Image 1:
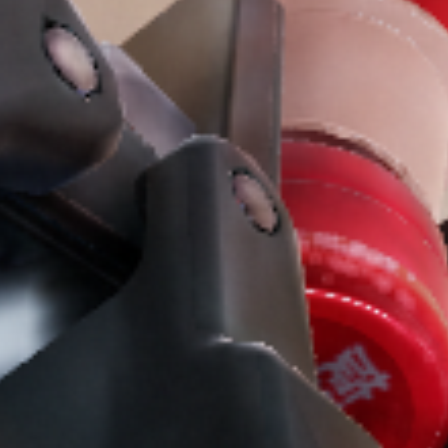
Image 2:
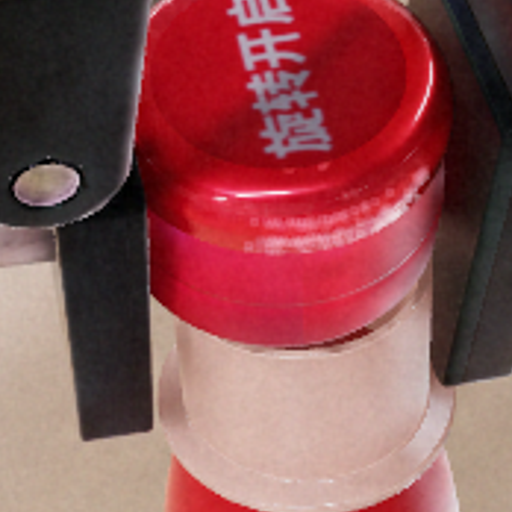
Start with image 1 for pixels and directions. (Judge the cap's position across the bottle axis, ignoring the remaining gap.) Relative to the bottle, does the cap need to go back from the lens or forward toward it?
Forward toward the lens, 2.6 mm.
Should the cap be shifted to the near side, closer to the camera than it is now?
Yes
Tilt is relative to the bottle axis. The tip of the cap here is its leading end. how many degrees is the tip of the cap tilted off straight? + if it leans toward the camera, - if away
-8.5°
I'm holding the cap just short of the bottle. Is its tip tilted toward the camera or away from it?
Away from the camera.
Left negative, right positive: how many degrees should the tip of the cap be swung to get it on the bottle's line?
7.3°
